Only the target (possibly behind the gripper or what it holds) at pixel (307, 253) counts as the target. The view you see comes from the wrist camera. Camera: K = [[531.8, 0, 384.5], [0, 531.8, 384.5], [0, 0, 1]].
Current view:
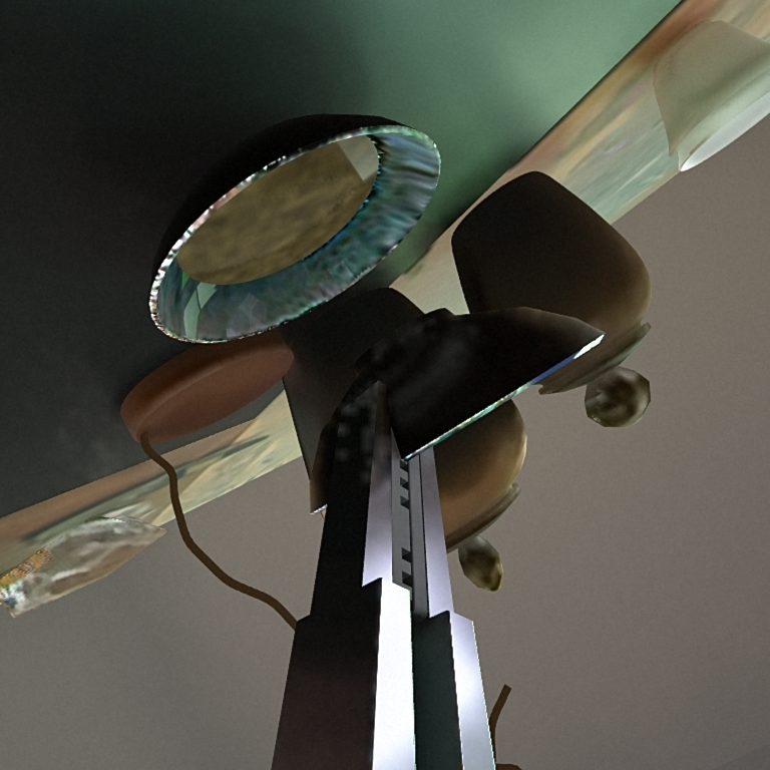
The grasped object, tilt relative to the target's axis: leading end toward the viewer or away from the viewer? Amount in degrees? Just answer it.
0°
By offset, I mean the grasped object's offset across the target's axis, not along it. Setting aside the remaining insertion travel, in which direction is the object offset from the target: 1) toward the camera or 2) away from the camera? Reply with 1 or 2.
2
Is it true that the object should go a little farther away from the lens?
No
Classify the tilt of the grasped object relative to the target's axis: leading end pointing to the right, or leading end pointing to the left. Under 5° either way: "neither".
neither
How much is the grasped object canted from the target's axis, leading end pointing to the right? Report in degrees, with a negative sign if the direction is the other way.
1
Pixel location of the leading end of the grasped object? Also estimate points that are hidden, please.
(400, 339)
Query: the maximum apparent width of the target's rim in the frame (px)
315
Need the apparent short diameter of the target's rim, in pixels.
134
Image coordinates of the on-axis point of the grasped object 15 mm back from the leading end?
(430, 387)
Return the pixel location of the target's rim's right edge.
(435, 169)
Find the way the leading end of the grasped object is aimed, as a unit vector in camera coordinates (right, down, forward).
[-0.52, -0.85, 0.12]
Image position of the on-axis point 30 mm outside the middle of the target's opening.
(366, 346)
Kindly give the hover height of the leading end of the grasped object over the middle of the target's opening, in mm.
33
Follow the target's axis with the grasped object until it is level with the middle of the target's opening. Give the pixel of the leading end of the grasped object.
(336, 239)
